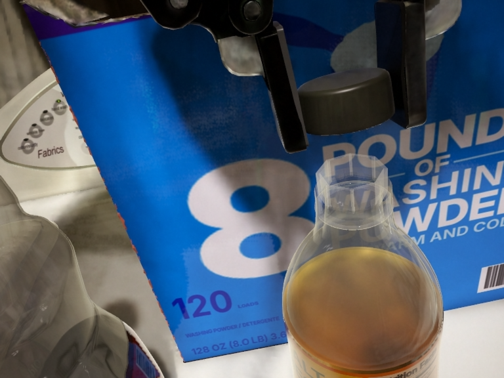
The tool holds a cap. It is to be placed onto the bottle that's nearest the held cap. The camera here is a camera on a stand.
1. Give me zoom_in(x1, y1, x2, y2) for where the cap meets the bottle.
zoom_in(230, 60, 420, 250)
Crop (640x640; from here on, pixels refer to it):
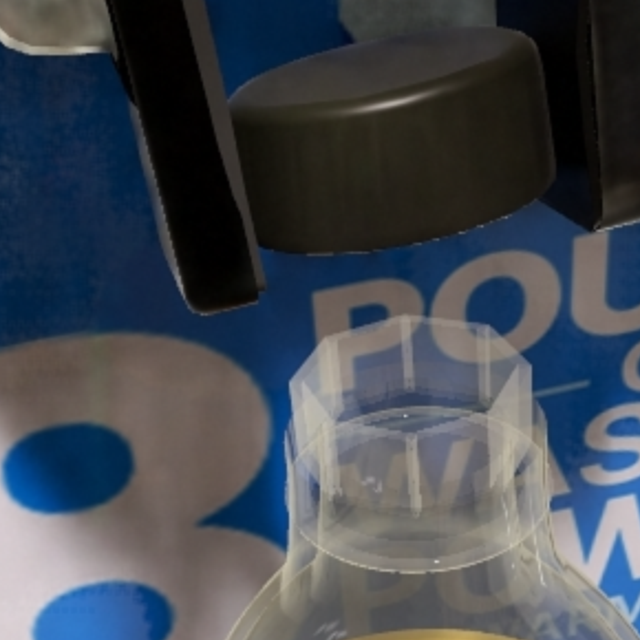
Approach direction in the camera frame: [0.18, 0.81, 0.55]
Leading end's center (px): (394, 200)
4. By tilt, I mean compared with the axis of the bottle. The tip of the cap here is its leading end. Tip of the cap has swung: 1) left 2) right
2
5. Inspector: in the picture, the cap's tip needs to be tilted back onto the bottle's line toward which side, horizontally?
Left
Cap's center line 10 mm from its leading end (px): (379, 99)
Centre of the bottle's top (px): (406, 372)
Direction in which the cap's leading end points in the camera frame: [0.24, 0.89, 0.39]
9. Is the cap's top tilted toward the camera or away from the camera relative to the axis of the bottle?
Away
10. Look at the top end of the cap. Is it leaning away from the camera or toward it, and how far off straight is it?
Away from the camera, 10 degrees
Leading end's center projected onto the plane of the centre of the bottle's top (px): (404, 371)
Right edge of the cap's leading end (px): (556, 171)
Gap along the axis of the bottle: 19.8 mm
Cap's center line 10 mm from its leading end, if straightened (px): (389, 103)
